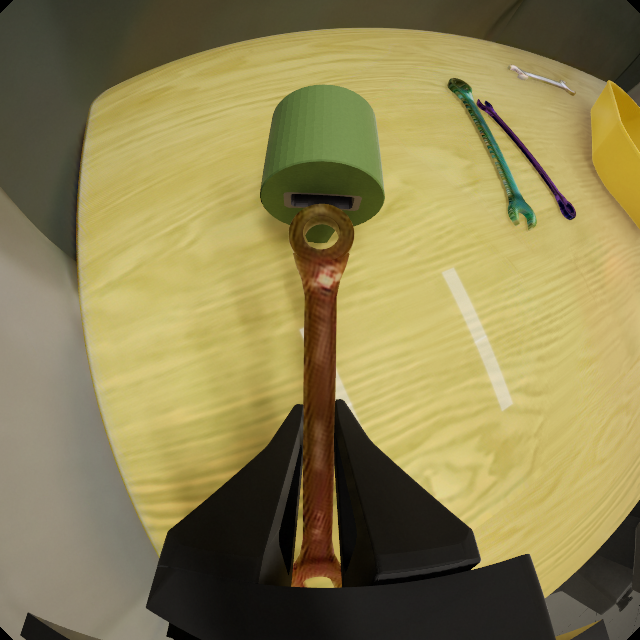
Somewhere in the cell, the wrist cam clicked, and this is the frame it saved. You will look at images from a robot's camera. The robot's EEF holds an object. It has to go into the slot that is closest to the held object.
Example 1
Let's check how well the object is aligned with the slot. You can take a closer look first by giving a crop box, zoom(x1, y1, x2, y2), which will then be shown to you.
zoom(220, 160, 510, 450)
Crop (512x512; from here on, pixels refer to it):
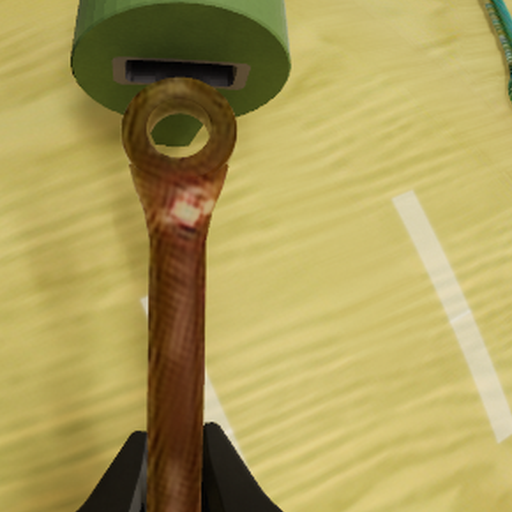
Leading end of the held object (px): [179, 83]
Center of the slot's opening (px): [180, 73]
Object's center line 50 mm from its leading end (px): [176, 289]
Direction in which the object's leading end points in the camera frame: [0.01, -1.00, 0.10]
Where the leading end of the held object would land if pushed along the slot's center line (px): [180, 64]
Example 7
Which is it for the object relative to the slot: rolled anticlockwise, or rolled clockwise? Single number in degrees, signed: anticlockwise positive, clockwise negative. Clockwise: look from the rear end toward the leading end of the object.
4
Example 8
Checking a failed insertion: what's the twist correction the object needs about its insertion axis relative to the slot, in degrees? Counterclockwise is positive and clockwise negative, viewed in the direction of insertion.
-4°
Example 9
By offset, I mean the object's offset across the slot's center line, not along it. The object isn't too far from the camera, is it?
No, it isn't.
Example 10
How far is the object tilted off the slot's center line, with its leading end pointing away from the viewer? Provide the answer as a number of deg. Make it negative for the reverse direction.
-7
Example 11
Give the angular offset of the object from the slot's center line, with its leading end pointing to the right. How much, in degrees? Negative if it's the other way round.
0
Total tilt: 7°
